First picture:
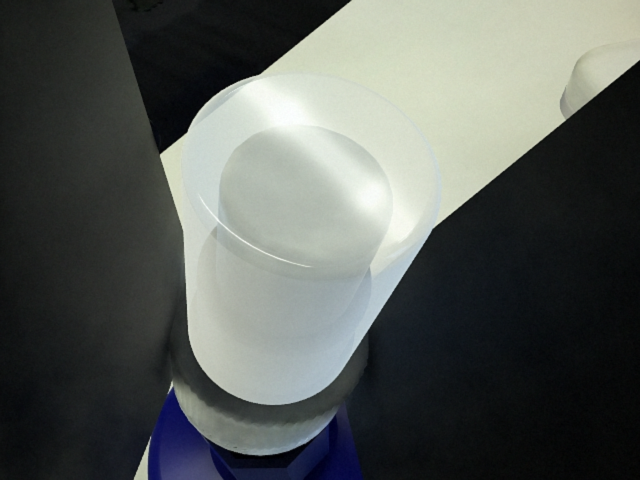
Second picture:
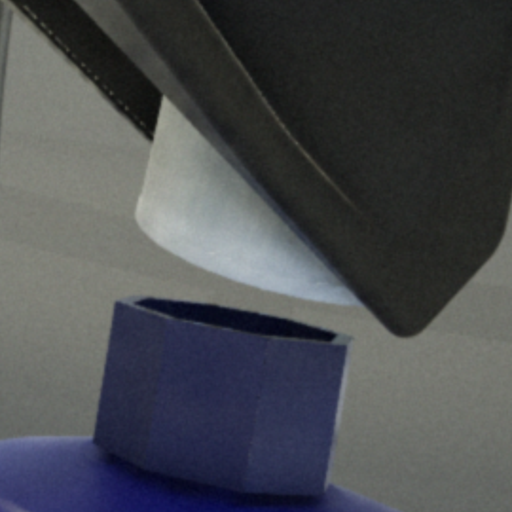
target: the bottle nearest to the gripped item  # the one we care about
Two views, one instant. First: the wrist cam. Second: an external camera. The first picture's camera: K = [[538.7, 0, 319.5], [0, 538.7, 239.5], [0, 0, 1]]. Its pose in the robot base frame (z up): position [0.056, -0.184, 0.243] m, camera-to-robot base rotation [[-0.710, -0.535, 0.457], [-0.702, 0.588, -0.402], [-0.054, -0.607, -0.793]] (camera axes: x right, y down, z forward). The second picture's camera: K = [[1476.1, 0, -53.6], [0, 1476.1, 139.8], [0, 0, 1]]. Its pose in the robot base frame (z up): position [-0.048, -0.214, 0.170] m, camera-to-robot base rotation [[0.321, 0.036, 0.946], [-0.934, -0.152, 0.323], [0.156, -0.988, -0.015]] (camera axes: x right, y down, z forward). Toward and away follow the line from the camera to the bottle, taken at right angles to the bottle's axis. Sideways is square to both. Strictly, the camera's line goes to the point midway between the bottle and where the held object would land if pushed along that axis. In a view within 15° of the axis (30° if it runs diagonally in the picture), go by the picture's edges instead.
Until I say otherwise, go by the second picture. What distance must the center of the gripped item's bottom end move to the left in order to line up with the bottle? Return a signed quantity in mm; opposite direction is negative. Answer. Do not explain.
3.3

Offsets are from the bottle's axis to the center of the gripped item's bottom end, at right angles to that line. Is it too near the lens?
No

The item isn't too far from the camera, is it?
Yes, it is.

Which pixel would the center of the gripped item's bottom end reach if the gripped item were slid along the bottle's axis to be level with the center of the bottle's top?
[272, 323]

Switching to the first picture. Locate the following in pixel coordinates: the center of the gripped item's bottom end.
[262, 362]

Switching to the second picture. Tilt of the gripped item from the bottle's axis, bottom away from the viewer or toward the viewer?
away

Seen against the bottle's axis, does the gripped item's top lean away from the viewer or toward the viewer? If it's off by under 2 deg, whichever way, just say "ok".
toward

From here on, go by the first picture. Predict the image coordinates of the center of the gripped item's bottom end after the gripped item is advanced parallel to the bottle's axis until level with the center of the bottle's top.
[268, 380]

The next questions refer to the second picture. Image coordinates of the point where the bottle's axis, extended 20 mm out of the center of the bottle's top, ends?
[269, 101]

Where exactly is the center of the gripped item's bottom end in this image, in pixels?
[284, 246]

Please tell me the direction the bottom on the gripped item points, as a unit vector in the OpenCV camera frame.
[-0.17, 0.95, 0.26]

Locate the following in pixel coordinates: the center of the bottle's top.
[235, 318]

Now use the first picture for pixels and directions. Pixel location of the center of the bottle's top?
[262, 402]

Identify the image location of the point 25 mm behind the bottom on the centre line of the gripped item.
[280, 293]

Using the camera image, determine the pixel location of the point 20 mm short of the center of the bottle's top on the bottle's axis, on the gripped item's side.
[242, 348]
